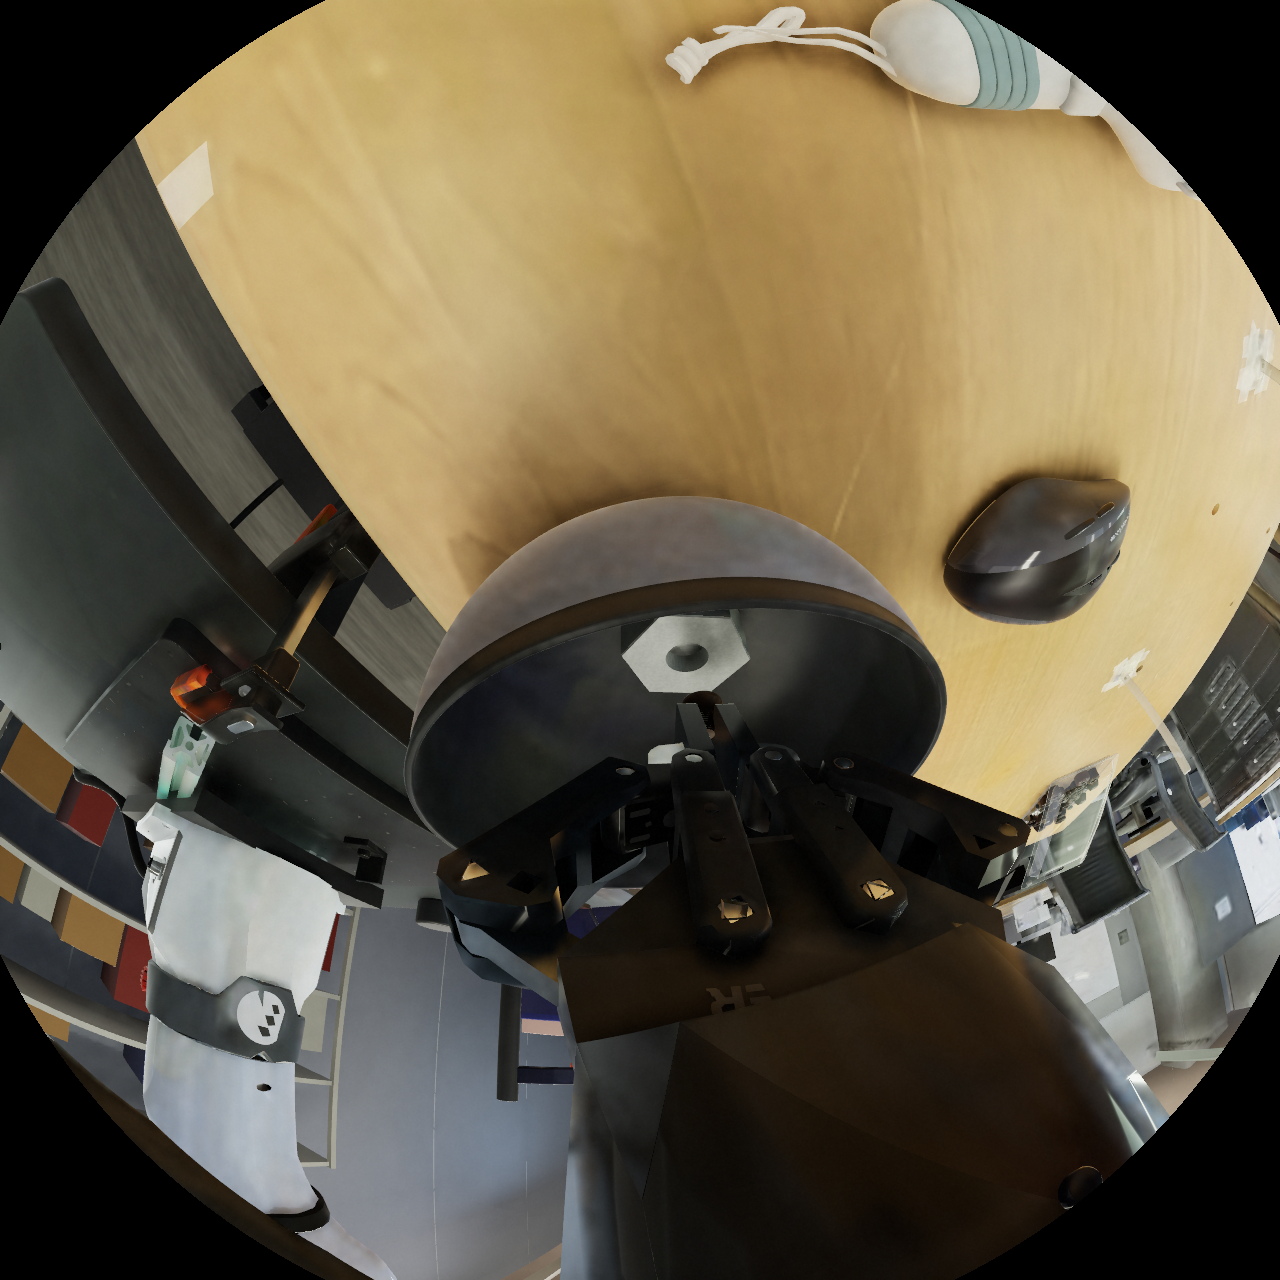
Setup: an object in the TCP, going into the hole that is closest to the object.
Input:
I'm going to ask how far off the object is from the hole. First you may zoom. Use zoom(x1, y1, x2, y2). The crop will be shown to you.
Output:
zoom(640, 620, 760, 740)
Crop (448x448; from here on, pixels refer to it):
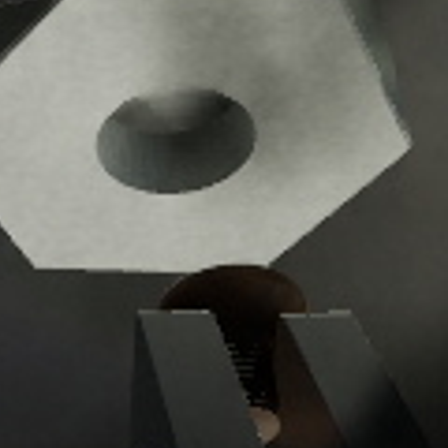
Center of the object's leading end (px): (229, 313)
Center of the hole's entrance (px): (176, 142)
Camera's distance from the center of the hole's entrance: 18.2 cm
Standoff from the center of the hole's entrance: 15.4 mm
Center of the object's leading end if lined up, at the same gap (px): (189, 265)
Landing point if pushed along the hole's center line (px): (214, 192)
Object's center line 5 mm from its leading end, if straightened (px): (234, 355)
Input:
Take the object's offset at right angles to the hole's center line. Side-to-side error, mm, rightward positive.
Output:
3.2 mm
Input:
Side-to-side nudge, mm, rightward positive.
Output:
-3.2 mm
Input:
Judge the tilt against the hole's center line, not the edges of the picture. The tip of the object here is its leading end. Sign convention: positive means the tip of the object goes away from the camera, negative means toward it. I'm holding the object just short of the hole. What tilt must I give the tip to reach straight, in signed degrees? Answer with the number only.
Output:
-4
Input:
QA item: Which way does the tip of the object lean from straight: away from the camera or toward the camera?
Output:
The tip leans 4° away from the camera.
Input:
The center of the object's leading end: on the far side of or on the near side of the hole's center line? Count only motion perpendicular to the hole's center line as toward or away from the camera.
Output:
Far side
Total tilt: 4 deg
